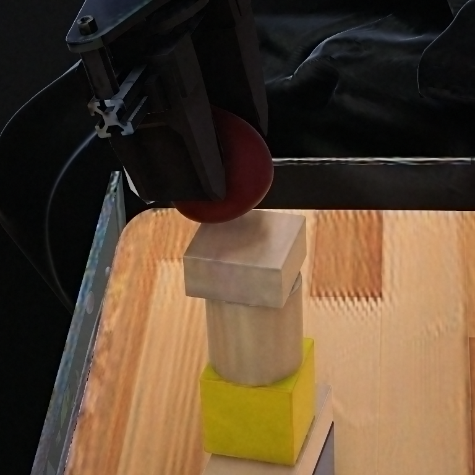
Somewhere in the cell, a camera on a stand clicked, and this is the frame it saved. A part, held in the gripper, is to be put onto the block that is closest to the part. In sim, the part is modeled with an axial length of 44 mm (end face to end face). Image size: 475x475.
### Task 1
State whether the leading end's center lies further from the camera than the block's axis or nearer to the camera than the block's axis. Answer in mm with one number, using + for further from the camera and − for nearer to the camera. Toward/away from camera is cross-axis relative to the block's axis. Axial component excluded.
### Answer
1.9
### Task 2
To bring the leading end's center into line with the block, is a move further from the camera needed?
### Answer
No
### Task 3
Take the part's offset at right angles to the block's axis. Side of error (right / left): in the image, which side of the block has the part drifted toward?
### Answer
Left
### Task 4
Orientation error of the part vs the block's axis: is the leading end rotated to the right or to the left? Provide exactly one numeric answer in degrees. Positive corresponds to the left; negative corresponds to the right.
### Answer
-22
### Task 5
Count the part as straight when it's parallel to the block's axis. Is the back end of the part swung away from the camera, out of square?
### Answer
Yes
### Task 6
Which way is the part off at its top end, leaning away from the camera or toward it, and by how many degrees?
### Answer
Away from the camera, 8°
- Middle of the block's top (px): [245, 234]
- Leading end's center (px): [234, 204]
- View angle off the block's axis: 57 deg
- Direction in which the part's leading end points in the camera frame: [0.41, 0.82, 0.40]
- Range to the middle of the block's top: 54.6 cm
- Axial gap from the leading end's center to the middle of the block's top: 9.6 mm
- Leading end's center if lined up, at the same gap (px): [244, 207]
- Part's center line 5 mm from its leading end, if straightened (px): [233, 189]
